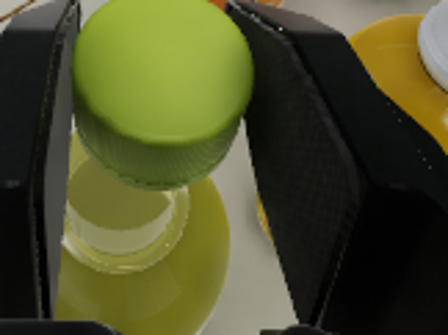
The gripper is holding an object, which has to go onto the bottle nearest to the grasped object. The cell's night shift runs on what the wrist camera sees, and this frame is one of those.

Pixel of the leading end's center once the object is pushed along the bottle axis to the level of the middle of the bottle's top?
(149, 148)

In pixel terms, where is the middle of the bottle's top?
(119, 167)

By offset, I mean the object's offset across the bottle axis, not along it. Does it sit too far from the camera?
Yes.

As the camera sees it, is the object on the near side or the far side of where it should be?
the far side

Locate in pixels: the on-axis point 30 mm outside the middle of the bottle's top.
(121, 94)

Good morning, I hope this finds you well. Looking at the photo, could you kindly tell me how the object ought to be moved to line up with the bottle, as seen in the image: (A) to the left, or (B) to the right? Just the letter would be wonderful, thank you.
A

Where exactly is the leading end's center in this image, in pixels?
(154, 109)

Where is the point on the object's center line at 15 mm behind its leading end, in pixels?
(161, 66)
